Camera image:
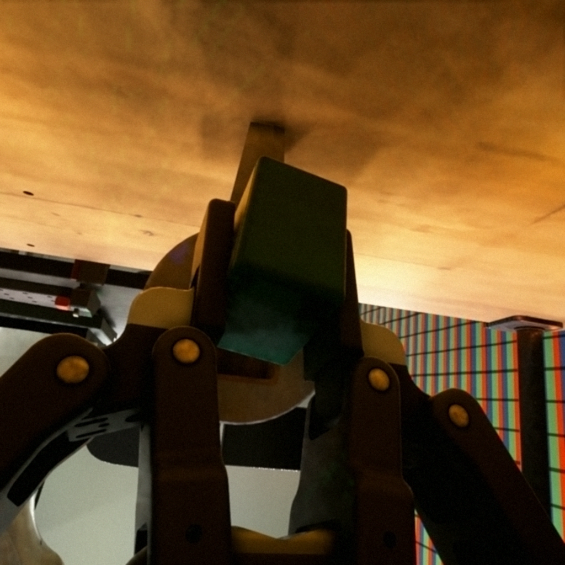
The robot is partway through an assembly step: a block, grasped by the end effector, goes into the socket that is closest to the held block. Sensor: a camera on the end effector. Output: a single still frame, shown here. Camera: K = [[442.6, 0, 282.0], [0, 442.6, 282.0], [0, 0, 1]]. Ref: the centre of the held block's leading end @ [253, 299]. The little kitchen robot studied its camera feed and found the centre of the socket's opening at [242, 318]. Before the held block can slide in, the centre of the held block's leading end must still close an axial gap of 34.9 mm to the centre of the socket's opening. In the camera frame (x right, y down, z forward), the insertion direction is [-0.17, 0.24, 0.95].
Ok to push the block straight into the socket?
No. Tilt the block's rear end 12° to the left and 21° toward the bottom of the picture, pivoting on its leading end. Roll it 6° anticlockwise, as seen from its rear end. Then guide it straight in.

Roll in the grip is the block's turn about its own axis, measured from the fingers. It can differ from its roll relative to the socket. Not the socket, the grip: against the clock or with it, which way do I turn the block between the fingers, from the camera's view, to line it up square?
against

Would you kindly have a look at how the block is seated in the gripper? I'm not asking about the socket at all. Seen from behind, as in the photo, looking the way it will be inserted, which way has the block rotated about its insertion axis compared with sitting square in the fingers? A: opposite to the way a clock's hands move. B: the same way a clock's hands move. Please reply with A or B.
B

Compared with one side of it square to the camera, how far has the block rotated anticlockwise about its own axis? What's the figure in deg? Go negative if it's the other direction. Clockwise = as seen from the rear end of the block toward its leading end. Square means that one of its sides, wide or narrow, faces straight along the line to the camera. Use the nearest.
16

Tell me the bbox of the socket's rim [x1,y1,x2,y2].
[195, 259, 286, 380]

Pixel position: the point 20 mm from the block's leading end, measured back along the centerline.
[277, 259]

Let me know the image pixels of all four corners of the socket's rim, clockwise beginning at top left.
[212, 259], [286, 271], [274, 380], [195, 370]

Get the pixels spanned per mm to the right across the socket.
2.7

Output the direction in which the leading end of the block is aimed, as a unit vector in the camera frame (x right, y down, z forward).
[-0.36, 0.55, 0.75]

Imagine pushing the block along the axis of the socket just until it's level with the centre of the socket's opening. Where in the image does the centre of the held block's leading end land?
[243, 318]

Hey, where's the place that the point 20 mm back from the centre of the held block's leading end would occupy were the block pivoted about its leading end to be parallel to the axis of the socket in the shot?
[262, 282]
